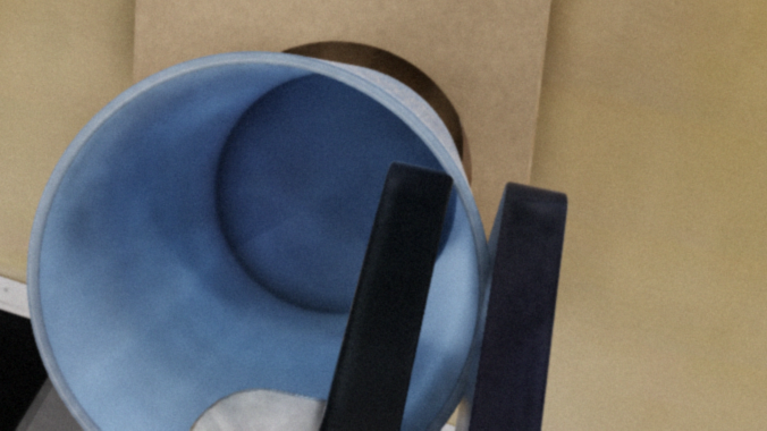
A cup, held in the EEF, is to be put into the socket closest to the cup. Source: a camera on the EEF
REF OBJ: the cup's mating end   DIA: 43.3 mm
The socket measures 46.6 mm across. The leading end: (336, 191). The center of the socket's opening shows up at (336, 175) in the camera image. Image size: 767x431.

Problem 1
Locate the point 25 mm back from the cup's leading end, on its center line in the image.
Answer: (313, 217)
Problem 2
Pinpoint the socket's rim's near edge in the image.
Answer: (347, 41)
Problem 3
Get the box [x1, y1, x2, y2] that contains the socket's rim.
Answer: [199, 41, 470, 302]
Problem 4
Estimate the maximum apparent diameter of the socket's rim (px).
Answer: 273
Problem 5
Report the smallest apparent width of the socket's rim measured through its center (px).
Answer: 260
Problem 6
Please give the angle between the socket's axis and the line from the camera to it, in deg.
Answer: 16
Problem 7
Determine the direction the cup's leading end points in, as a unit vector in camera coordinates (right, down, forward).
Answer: [0.06, -0.07, 1.00]
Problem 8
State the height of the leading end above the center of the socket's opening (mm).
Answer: 8.9
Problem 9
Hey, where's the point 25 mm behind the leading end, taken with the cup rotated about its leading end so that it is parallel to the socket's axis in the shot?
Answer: (332, 243)
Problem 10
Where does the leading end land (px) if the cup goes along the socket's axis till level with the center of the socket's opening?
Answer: (338, 176)
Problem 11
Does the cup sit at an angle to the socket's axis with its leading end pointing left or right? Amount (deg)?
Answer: 7 degrees right
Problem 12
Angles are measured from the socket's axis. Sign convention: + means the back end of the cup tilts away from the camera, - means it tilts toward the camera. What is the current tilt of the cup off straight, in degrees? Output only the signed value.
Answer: -8
